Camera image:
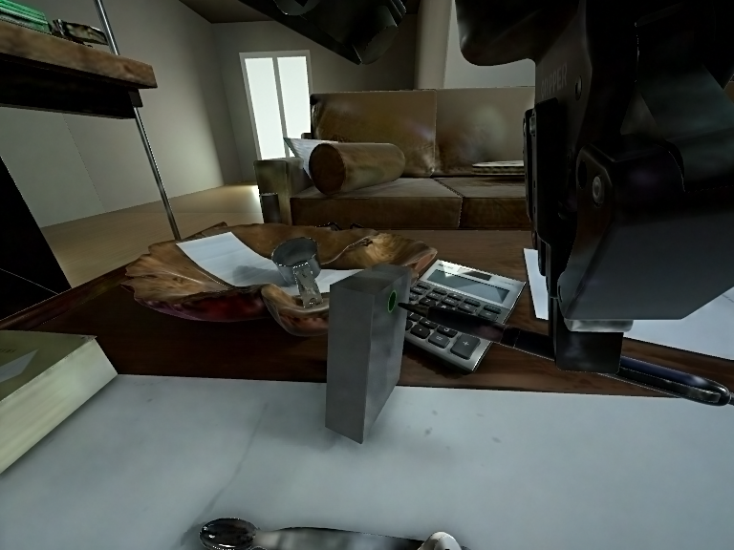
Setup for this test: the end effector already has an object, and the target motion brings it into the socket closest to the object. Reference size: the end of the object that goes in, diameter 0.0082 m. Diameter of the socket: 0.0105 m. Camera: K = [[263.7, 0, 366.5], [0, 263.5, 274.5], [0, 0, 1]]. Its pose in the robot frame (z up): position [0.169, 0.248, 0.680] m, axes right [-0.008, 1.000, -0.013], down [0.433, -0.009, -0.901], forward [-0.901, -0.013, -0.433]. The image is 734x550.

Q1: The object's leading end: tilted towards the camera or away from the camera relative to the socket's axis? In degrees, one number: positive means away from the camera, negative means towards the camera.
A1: -6.7
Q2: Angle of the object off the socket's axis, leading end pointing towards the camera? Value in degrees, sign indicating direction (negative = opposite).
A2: 6.7
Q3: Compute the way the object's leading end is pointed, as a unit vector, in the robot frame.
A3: [-0.36, -0.93, 0.11]
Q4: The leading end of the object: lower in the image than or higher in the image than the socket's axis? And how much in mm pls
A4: Lower, 0.7 mm
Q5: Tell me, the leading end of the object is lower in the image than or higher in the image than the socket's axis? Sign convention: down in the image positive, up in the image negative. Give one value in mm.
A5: 0.7
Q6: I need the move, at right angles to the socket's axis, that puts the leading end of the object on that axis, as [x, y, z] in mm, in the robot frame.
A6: [3.3, -1.6, 3.2]
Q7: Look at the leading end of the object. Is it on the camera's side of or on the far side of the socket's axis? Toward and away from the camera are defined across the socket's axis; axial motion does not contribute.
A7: Far side
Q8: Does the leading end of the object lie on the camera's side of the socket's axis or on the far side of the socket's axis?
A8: Far side
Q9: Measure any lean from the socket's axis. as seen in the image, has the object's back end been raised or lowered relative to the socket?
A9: it's been lowered.
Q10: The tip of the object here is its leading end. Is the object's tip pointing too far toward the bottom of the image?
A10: No
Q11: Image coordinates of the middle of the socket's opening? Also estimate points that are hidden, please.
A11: (392, 301)
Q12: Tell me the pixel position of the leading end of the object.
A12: (397, 304)
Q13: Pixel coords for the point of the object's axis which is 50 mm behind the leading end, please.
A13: (494, 331)
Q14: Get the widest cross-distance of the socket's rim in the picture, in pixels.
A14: 20 px
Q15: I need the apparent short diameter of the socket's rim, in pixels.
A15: 6 px
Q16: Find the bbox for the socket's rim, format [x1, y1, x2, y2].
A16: [388, 291, 395, 310]
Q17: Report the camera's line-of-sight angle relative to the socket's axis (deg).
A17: 73.2 degrees
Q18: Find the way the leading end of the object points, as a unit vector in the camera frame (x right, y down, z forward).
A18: [-0.92, -0.25, 0.29]
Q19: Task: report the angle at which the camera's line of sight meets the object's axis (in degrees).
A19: 81.2 degrees
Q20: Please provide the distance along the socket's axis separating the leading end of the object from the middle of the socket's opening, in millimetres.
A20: 2.1 mm
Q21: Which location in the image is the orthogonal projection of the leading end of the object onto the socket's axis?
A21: (395, 302)
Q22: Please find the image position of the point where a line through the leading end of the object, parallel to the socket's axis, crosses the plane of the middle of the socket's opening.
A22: (394, 303)
